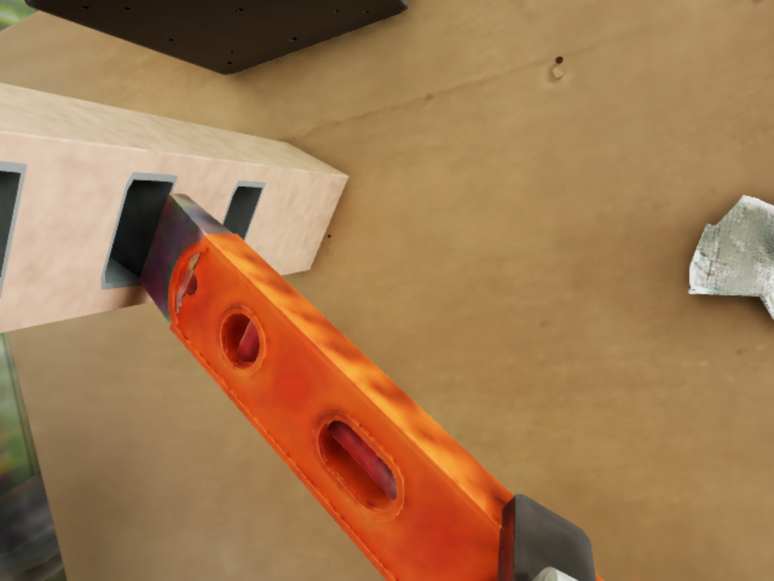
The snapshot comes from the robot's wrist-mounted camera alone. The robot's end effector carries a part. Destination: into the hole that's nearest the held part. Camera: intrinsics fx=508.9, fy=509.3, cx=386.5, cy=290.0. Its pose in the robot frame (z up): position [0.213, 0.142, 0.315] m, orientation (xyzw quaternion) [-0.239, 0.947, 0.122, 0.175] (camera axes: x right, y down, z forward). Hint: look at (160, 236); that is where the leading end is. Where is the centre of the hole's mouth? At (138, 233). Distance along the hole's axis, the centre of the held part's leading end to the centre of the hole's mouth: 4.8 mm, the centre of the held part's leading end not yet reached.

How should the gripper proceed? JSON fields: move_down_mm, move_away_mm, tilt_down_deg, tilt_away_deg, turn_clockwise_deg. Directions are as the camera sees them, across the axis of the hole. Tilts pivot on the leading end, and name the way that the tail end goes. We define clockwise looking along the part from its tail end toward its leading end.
{"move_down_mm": 3.7, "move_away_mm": -5.3, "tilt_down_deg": -9, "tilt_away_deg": 5, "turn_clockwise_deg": 2}
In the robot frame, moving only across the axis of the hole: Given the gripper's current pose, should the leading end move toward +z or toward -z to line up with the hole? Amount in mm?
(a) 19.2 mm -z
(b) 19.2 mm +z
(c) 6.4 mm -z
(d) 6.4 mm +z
d
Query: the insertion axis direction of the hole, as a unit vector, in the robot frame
[1.00, 0.00, 0.00]
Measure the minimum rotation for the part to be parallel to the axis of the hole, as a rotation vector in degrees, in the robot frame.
[0, -9, 6]
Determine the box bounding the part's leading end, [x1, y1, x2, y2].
[143, 191, 185, 277]
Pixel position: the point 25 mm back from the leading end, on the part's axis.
(196, 273)
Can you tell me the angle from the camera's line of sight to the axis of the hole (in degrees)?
49.1°
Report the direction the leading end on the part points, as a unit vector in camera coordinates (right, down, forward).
[-0.71, -0.60, 0.37]
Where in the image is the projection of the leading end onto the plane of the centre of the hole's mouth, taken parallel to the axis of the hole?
(151, 230)
